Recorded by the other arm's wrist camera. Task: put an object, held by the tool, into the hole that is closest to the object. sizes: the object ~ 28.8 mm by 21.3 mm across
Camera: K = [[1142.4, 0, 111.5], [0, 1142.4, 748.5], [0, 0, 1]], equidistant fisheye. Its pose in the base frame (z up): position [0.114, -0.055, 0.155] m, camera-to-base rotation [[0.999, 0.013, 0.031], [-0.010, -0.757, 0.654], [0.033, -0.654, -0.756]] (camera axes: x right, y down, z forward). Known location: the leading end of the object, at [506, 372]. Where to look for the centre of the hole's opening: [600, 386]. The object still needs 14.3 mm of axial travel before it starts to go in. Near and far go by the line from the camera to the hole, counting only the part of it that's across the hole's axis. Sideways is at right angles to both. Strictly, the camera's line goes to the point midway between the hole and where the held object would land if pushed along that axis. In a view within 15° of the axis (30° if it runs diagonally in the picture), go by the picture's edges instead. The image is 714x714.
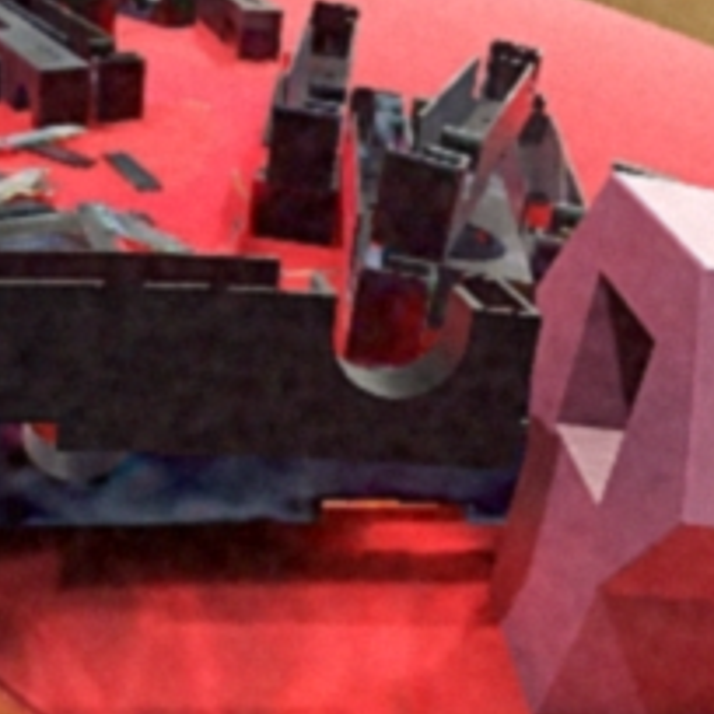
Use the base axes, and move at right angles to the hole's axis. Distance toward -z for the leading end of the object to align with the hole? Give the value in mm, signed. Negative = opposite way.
-4
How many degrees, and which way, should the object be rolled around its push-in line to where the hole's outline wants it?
9° clockwise.
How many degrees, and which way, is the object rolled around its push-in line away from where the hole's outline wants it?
9° counterclockwise.
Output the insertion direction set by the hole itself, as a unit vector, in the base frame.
[1.00, 0.00, 0.00]
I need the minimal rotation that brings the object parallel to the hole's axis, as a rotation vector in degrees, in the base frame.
[0, 0, -1]
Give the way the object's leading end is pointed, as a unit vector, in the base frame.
[1.00, 0.02, -0.01]
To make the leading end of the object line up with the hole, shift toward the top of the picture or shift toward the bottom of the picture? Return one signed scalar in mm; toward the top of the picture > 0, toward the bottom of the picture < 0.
-1
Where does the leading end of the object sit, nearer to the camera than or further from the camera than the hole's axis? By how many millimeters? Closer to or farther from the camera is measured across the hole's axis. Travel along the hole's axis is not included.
9 mm further
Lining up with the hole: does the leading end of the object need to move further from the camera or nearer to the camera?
nearer
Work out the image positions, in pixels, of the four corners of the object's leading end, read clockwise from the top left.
[500, 278], [543, 316], [510, 471], [474, 421]
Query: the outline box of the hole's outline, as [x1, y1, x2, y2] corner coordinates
[554, 269, 655, 505]
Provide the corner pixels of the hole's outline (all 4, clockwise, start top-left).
[600, 269], [655, 341], [597, 505], [554, 424]
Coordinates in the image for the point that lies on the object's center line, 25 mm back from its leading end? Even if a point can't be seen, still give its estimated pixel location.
[371, 360]
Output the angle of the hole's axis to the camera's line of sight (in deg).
64
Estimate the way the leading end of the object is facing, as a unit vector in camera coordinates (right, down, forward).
[1.00, 0.01, 0.05]
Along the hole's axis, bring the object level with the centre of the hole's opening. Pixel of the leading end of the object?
[579, 380]
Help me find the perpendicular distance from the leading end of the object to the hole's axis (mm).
9
